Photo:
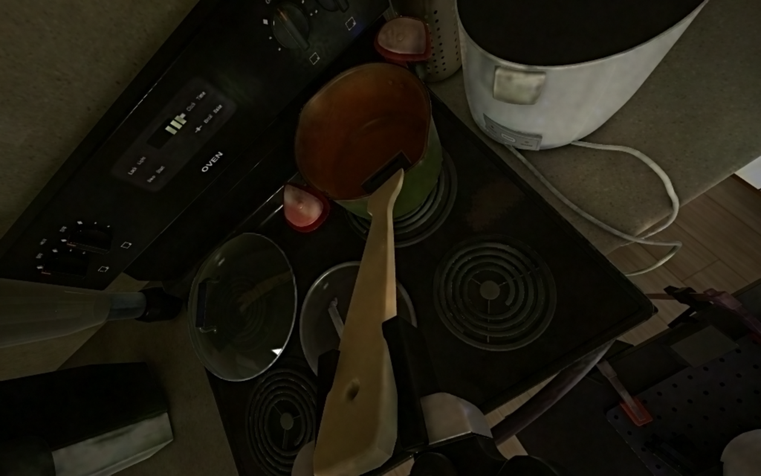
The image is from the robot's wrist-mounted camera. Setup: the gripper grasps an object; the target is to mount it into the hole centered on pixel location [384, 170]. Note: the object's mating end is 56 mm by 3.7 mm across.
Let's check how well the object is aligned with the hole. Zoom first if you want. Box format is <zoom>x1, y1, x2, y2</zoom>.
<zoom>320, 110, 460, 250</zoom>
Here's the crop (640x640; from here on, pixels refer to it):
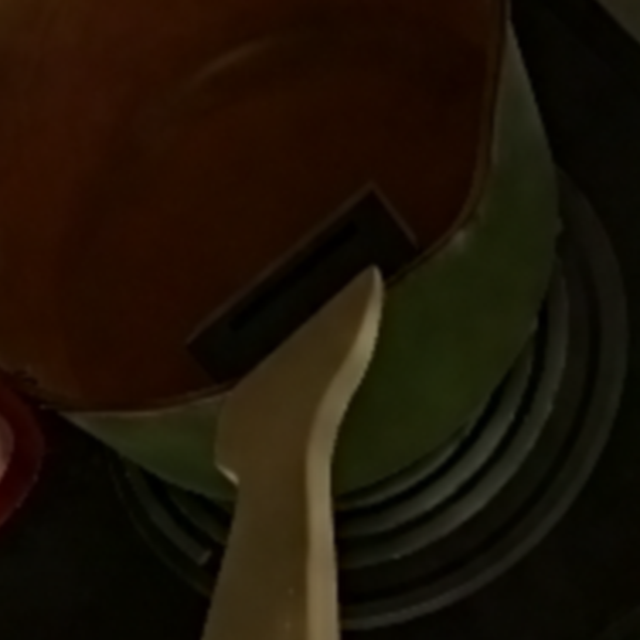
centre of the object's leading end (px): (302, 329)
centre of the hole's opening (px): (292, 278)
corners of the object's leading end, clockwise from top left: (239, 381), (363, 269), (368, 275), (244, 386)
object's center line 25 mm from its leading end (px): (299, 352)
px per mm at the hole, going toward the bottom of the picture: 2.9
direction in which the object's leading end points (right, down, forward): [0.05, -0.44, 0.90]
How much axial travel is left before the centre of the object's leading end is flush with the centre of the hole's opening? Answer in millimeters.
Unclear from nearly end-on: about 82 to 127 mm. A side view would settle it.
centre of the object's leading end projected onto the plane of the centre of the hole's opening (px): (315, 273)
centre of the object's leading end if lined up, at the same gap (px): (273, 334)
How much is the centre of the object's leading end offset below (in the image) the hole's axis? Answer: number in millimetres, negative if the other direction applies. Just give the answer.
-1.6
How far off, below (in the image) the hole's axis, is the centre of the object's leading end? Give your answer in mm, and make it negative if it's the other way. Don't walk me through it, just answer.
-1.6
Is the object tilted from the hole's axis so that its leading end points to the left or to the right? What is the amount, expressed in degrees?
left, 1°
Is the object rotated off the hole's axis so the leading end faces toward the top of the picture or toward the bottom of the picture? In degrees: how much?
up, 1°
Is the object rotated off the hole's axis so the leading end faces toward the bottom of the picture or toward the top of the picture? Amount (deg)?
up, 1°
